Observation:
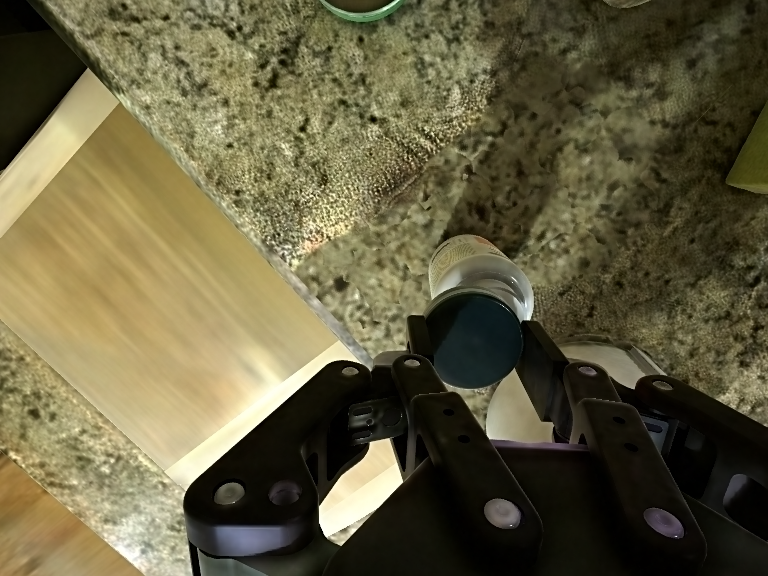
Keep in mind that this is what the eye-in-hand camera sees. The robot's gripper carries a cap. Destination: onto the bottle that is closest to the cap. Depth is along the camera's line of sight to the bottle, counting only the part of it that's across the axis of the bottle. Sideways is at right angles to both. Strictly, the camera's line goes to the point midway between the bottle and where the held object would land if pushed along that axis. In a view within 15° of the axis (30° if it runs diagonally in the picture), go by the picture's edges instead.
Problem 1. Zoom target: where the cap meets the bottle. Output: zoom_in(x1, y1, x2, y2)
zoom_in(370, 250, 560, 440)
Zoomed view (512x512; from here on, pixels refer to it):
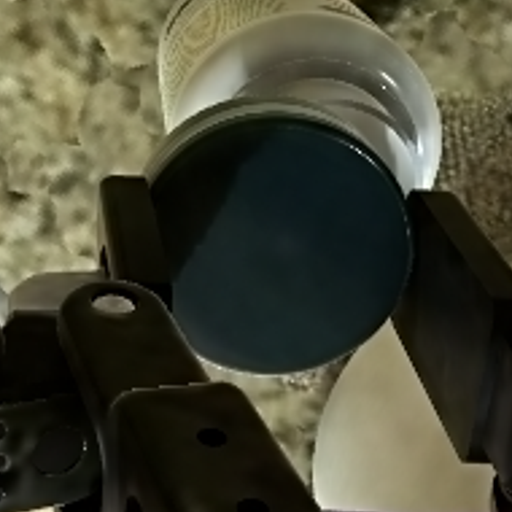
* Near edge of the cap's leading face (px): [210, 104]
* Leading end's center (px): [261, 220]
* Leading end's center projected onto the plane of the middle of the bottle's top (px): [247, 180]
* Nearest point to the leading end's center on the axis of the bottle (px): [348, 229]
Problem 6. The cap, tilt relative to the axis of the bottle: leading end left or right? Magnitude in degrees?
Left, 1 degree
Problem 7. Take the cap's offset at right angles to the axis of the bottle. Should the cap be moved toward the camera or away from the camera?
away from the camera
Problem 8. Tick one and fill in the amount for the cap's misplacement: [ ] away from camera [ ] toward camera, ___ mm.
Toward camera, 7 mm
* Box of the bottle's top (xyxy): [232, 98, 423, 275]
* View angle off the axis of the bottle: 22 degrees
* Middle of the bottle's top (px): [327, 189]
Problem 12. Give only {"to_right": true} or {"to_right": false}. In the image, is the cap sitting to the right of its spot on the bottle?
{"to_right": false}
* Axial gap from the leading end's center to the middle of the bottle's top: 18 mm
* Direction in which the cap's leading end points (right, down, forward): [0.05, -0.27, 0.96]
